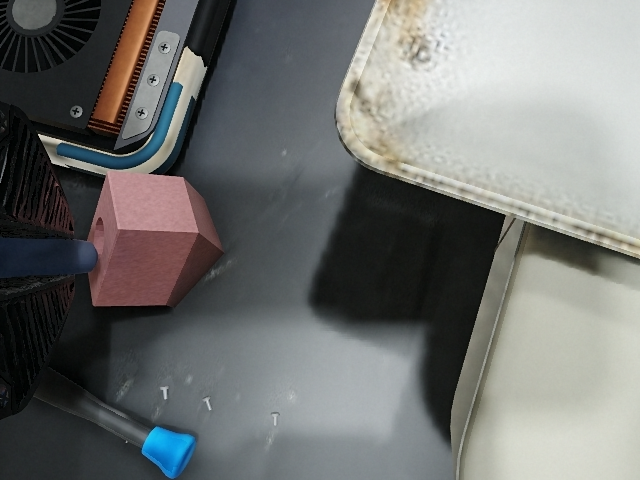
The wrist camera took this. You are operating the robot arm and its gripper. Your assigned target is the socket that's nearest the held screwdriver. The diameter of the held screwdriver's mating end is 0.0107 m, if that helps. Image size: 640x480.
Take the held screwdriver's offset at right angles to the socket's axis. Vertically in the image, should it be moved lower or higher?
Higher
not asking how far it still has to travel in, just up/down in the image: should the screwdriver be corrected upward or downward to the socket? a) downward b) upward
b
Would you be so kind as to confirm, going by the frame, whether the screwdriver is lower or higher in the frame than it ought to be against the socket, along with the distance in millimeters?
Lower, 5.8 mm
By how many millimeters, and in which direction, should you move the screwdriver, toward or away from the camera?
2.9 mm away from the camera
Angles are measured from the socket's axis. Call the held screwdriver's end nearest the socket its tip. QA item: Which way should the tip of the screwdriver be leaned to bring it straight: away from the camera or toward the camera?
The tip should be leaned 12° toward the camera.
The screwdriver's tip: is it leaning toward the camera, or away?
away
